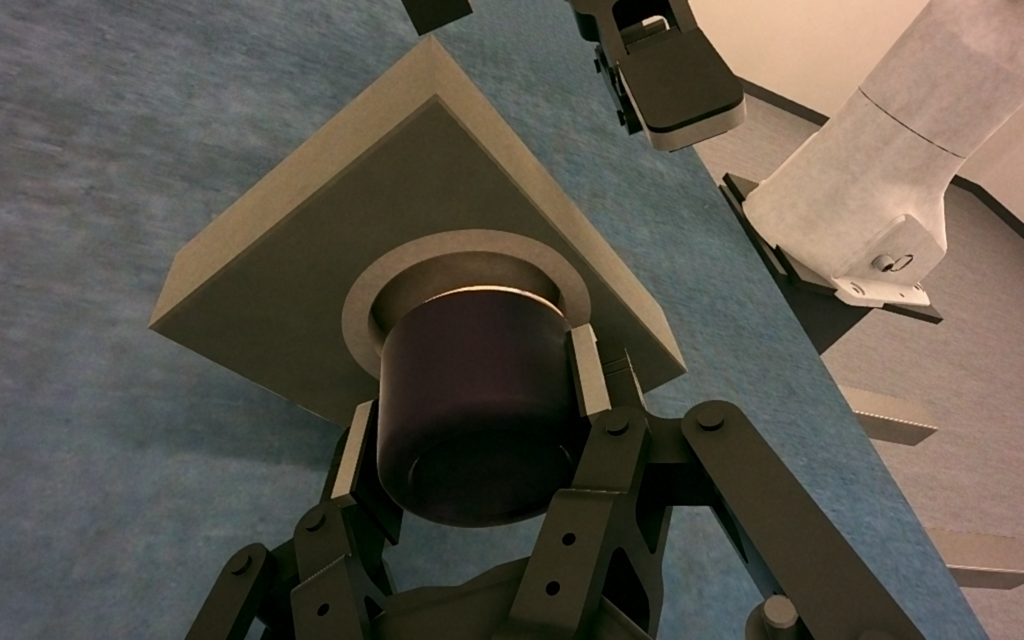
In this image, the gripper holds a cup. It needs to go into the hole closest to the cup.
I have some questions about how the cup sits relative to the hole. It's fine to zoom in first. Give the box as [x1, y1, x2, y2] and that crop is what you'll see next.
[250, 70, 680, 500]
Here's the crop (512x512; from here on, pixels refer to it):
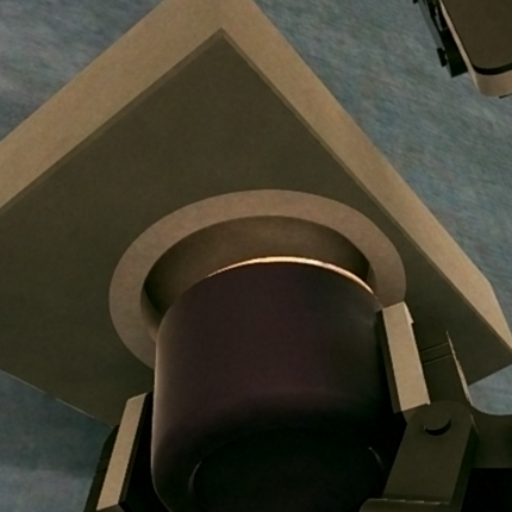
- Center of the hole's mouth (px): (261, 305)
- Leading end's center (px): (276, 341)
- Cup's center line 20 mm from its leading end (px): (281, 403)
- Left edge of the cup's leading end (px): (162, 352)
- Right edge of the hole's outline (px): (377, 292)
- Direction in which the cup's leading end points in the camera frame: [-0.10, -0.68, 0.73]
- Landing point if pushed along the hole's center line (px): (273, 315)
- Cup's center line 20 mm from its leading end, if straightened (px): (284, 406)
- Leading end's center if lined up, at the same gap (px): (264, 331)
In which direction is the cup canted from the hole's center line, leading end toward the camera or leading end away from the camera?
Away
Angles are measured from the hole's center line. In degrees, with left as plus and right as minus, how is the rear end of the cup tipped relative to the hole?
+2°
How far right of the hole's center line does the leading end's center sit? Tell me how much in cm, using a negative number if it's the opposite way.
+0.28
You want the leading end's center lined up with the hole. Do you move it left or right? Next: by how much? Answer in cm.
0.28 cm left
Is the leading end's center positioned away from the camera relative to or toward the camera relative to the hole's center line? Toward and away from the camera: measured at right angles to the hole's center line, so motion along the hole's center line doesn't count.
Away
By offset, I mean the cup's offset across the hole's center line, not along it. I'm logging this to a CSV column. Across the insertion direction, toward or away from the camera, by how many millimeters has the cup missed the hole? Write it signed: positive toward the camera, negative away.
-4.2
